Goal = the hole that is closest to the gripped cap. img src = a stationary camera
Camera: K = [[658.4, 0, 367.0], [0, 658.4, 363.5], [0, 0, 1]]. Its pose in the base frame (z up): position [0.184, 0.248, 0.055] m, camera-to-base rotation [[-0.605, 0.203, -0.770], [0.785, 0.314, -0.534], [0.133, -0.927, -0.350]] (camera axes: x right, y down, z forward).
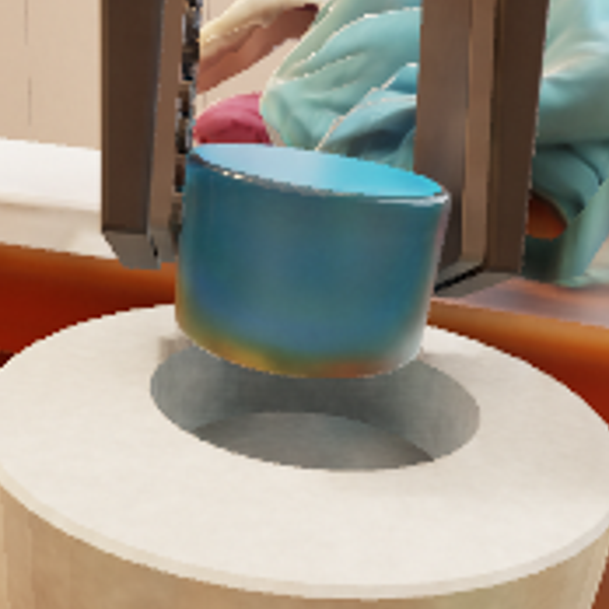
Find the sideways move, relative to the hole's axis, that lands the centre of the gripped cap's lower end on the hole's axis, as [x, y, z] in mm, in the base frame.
[7.5, 10.5, 0.0]
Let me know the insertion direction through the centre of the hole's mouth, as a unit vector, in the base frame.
[0.00, 0.00, -1.00]
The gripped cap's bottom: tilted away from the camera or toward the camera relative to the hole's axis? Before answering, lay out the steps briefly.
If it were straight, the gripped cap would be seen about 72° from end-on
It's seen about 69° from end-on
Its tail end leans 72 - 69 = 3° toward the camera, so its bottom points away from the camera
Answer: Away
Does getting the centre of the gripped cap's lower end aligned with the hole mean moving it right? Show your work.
Bottom at [300, 325], hole at [319, 387]
Gap along the axis ≈ 3.2 mm
Pushed straight in, it lands at [298, 348]
Its miss has a component of 25.4 px left
Scale that way ≈ 8.01 px/mm
Offset = 25.4 / 8.01 = 3.2 mm
Answer: Yes
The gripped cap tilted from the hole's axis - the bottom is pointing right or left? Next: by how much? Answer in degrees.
Left, 1°
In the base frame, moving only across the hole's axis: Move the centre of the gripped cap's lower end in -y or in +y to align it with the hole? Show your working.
Move right ≈ 3.2 mm, along [-0.65, 0.76, 0.00]
Move away from the camera ≈ -12.5 mm, along [-0.76, -0.65, 0.00]
y: 3.2 × 0.76 + -12.5 × -0.65 = 10.6 mm
Answer: +y
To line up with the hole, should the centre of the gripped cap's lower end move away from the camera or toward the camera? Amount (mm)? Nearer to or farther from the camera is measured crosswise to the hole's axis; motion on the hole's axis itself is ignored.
Toward, 12.5 mm
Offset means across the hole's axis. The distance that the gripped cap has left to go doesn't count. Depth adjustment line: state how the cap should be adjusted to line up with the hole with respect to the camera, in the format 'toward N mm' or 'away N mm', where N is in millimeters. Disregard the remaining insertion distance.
toward 12.5 mm
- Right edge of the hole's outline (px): [477, 404]
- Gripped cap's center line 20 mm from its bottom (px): [320, 171]
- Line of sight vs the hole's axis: 67°
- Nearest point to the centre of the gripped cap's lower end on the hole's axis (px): [322, 362]
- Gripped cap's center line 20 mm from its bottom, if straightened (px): [316, 170]
